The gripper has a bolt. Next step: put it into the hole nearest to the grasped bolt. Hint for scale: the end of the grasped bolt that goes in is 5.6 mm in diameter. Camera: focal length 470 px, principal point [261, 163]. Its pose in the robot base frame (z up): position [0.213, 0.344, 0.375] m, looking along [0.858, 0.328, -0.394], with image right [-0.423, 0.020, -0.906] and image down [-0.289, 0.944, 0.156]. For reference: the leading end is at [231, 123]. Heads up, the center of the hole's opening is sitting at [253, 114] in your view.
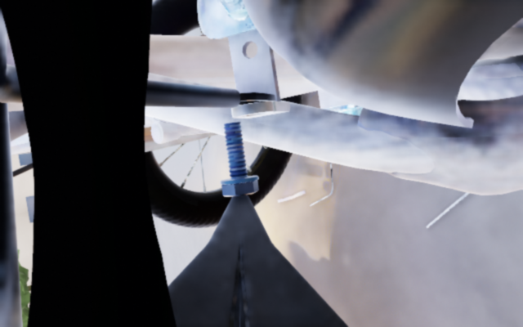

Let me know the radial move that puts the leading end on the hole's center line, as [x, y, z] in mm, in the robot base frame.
[-10.9, -3.6, -2.6]

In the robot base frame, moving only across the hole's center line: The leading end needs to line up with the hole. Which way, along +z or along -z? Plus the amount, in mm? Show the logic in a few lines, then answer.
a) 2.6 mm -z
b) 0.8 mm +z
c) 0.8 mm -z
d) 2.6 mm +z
Move right ≈ 6.7 mm, along [-0.36, -0.10, -0.93]
Move to the far side ≈ -9.7 mm, along [0.88, 0.30, -0.37]
z: 6.7 × -0.93 + -9.7 × -0.37 = -2.6 mm
So: a

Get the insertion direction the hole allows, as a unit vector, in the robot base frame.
[0.32, -0.95, -0.02]

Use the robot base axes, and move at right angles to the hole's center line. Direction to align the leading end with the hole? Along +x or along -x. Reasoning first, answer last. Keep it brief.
Move right ≈ 6.7 mm, along [-0.36, -0.10, -0.93]
Move to the far side ≈ -9.7 mm, along [0.88, 0.30, -0.37]
x: 6.7 × -0.36 + -9.7 × 0.88 = -10.9 mm
So: -x

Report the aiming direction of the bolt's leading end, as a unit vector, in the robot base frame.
[0.31, -0.95, -0.02]

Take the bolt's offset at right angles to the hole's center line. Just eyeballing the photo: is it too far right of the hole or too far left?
It's too far left.

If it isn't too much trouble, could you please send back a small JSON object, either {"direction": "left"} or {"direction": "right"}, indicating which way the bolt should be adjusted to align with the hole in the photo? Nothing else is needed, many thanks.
{"direction": "right"}

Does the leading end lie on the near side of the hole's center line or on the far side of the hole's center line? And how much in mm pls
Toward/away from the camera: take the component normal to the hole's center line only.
Hard to tell from this view: probably between 1.0 mm to the far side and 17.0 mm to the far side. A closer look or another angle would help.
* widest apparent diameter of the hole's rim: 25 px
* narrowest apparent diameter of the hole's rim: 2 px
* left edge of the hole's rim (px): [240, 116]
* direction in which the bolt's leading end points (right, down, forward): [-0.13, -0.99, -0.04]
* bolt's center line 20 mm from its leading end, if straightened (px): [240, 187]
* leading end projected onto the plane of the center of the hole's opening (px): [231, 120]
